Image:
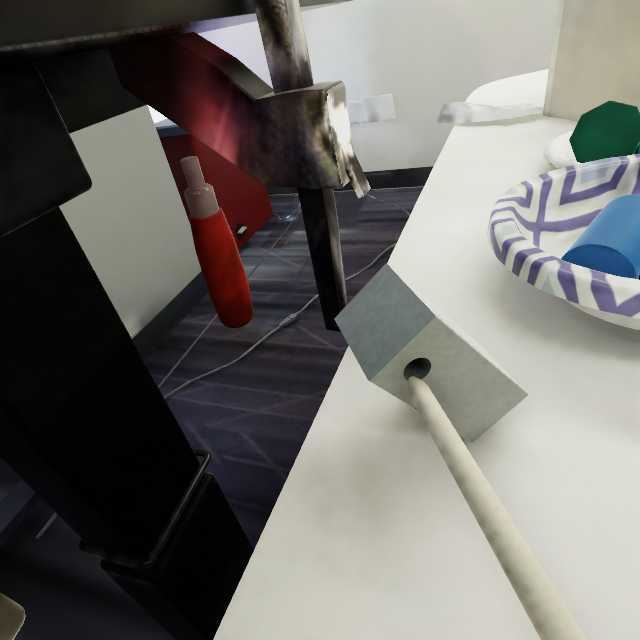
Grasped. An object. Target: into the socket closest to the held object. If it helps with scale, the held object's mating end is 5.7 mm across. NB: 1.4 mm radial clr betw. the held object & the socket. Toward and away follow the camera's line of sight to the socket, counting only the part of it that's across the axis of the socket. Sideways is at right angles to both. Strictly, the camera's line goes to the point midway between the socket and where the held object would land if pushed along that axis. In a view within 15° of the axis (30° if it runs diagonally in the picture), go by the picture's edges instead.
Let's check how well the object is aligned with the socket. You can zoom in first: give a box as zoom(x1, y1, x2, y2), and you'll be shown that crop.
zoom(350, 340, 470, 460)
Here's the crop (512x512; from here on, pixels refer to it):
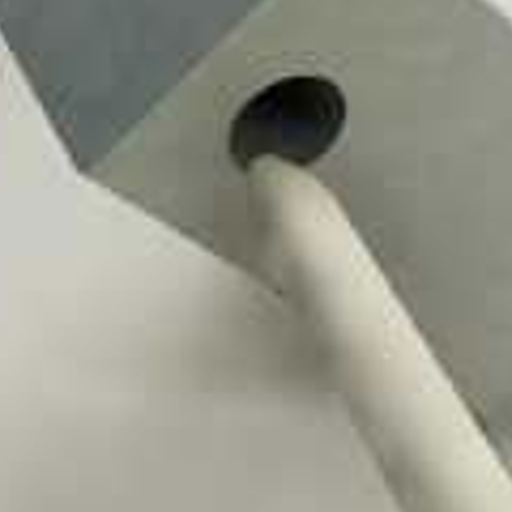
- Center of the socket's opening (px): (287, 127)
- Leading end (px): (264, 167)
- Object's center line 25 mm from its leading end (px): (422, 441)
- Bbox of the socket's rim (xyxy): [227, 75, 347, 177]
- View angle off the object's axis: 41°
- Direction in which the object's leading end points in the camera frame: [-0.15, -0.46, 0.87]
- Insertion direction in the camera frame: [-0.26, -0.53, 0.81]
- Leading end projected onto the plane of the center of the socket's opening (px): (259, 160)
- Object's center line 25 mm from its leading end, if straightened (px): (466, 461)

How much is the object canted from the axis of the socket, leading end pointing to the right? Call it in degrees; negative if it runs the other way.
3

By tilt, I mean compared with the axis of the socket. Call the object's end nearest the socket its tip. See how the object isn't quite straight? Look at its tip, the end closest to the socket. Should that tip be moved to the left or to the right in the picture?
Left

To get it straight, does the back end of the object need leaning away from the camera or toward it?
Away from the camera

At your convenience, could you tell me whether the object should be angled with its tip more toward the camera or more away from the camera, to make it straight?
Toward

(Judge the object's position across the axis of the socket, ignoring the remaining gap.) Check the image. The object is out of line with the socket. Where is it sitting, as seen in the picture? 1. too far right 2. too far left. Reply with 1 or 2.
2

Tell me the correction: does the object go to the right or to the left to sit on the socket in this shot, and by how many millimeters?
To the right, 3 millimeters

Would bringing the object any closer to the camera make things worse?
No

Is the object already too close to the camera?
No
